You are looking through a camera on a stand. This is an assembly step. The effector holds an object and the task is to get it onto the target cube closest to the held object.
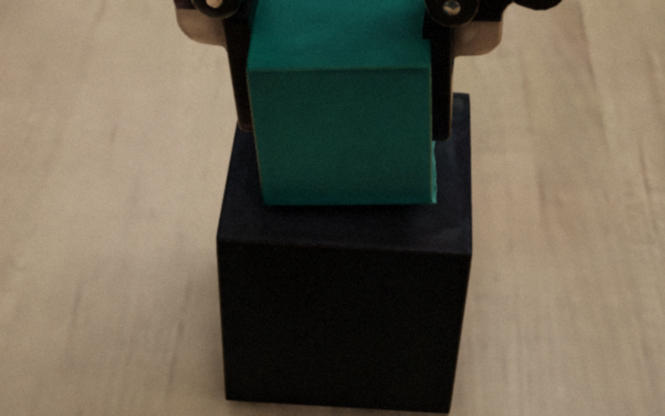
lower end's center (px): x=353, y=149
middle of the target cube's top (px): x=350, y=160
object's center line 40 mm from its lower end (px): x=345, y=29
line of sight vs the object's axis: 49°
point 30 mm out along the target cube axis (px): x=354, y=73
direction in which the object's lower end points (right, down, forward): [0.06, 0.72, 0.69]
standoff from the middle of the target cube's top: 3.5 mm
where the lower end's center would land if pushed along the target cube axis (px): x=352, y=159

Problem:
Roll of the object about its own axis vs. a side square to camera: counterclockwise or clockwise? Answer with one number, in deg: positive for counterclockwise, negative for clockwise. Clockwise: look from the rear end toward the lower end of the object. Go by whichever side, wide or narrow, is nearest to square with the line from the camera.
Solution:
-4

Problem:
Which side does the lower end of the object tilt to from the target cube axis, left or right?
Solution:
right

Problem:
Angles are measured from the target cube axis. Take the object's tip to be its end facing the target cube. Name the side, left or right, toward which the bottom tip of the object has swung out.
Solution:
right

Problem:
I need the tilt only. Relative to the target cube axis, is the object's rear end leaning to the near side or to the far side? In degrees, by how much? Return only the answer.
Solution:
0°

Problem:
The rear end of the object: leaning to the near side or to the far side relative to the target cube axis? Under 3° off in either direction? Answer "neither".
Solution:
neither

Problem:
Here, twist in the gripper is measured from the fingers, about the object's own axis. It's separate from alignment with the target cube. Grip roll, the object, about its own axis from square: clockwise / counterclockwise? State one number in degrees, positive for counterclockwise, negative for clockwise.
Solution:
+5

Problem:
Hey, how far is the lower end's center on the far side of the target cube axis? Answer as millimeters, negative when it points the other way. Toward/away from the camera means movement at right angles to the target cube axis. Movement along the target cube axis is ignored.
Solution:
+0.6

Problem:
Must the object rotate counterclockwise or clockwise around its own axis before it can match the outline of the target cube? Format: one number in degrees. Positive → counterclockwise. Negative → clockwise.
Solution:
-1
